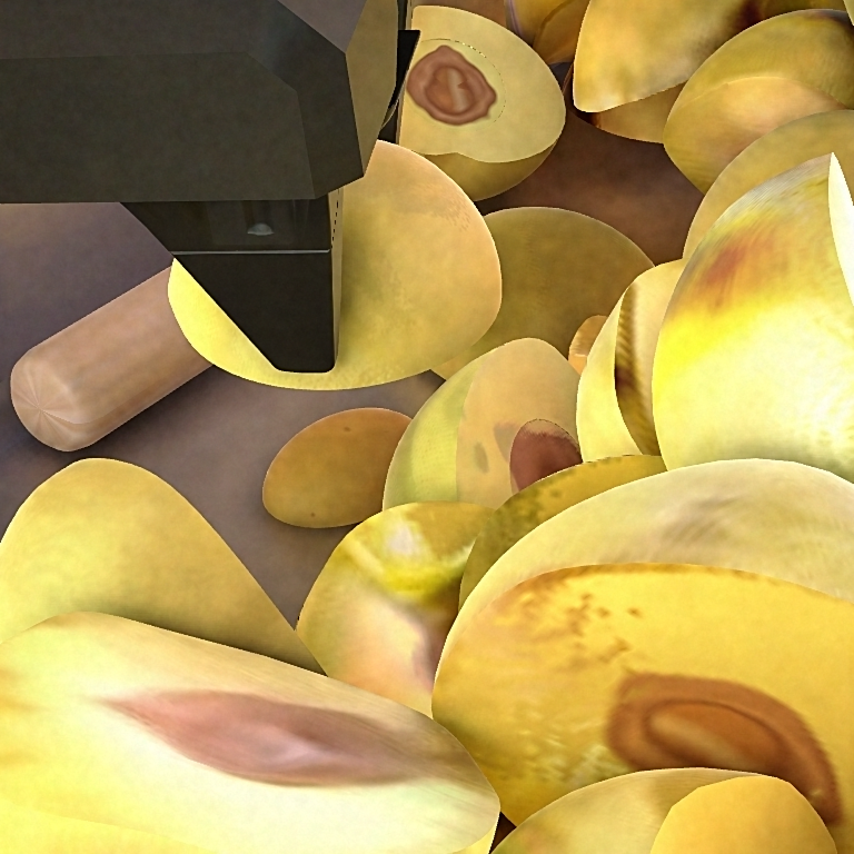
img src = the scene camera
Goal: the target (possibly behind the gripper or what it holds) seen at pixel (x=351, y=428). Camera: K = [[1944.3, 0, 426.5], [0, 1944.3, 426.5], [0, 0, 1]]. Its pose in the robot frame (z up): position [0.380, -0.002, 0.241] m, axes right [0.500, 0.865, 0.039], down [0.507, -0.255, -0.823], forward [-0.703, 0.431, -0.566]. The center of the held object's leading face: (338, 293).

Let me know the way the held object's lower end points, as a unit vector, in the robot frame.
[-0.09, -0.03, -1.00]

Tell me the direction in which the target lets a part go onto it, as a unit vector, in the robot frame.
[0.00, 0.00, -1.00]

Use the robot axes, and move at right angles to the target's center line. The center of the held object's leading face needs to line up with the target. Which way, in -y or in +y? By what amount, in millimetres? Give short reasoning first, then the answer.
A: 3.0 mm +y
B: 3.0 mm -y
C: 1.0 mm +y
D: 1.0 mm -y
Move right ≈ 3.1 mm, along [0.48, 0.88, 0.00]
Move away from the camera ≈ 0.5 mm, along [-0.88, 0.48, 0.00]
y: 3.1 × 0.88 + 0.5 × 0.48 = 3.0 mm
Answer: A

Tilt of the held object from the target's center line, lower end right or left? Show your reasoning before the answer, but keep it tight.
Lower end at (338, 293)
20 mm back along its center line: (347, 206)
If it were straight, that would be at (339, 202)
The difference has a component of 7.5 px right
At about 5.27 px/mm, that's 7.5 / 5.27 = 1.4 mm
Its rear end leans asin(1.4 / 20) = 4° that way, so its lower end points left
Answer: left

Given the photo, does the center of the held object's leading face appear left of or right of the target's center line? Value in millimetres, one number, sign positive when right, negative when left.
-3.1

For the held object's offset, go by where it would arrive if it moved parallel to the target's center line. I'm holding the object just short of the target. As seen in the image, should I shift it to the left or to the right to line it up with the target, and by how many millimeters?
To the right, 3.1 mm

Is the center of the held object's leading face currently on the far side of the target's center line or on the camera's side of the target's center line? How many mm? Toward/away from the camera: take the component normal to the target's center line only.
camera's side, 0.5 mm

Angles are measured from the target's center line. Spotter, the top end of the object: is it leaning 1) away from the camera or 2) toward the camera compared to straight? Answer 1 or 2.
2

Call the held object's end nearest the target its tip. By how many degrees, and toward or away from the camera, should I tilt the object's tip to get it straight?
4 degrees, toward the camera.

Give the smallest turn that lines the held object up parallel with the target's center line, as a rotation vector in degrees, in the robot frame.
[2, -5, 0]
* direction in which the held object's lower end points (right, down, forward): [-0.11, 0.78, 0.61]
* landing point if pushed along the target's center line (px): (336, 429)
